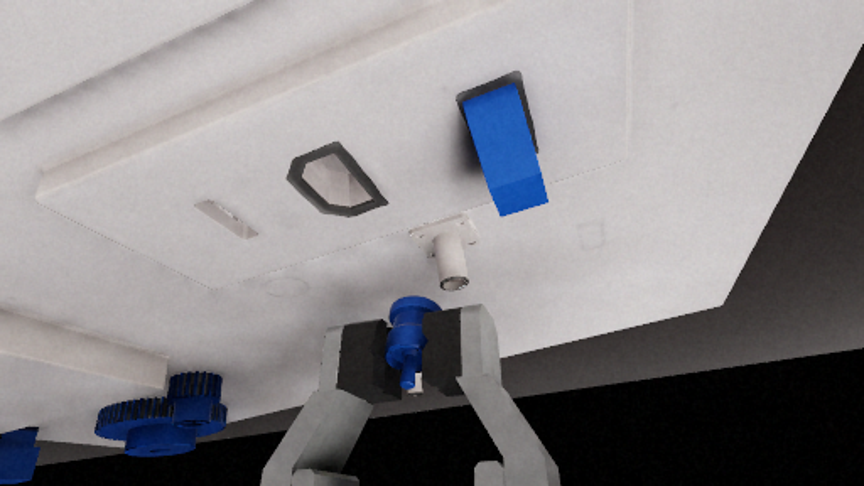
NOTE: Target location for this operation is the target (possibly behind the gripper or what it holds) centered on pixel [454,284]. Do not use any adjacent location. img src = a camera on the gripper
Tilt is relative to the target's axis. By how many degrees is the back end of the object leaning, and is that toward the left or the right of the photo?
11°, toward the left.
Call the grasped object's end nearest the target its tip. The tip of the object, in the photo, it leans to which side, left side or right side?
right
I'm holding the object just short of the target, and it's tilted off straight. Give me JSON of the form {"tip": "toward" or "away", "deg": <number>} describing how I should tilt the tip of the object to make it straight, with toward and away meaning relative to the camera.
{"tip": "toward", "deg": 15}
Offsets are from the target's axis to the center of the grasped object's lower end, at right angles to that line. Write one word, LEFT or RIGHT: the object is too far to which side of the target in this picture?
LEFT
